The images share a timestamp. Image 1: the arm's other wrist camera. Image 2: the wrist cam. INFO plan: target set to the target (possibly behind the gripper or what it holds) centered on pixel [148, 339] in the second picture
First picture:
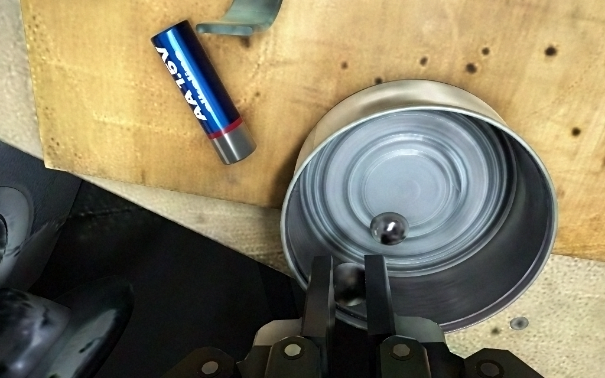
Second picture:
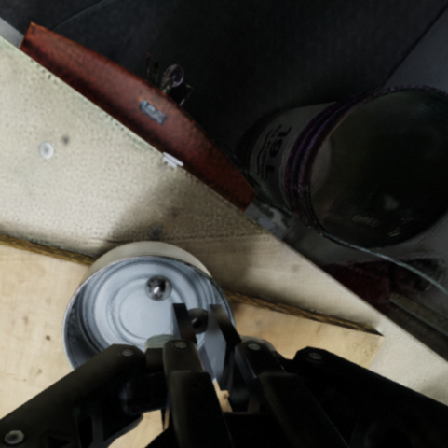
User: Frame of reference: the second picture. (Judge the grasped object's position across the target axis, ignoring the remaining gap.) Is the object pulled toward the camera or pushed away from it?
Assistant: pulled
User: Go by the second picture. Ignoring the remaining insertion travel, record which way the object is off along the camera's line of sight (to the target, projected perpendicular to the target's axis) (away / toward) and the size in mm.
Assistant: Toward, 8.8 mm
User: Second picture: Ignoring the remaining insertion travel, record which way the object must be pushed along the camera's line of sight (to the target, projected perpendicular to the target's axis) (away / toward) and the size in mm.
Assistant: Away, 8.8 mm
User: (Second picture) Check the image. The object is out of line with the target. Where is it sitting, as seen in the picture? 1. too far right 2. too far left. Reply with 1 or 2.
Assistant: 1
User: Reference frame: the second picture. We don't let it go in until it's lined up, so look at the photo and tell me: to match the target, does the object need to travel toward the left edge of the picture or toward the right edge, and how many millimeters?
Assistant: Toward the left edge, 23.9 mm
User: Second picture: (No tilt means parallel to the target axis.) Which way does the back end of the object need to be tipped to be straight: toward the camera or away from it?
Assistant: The back end needs to be tipped toward the camera.
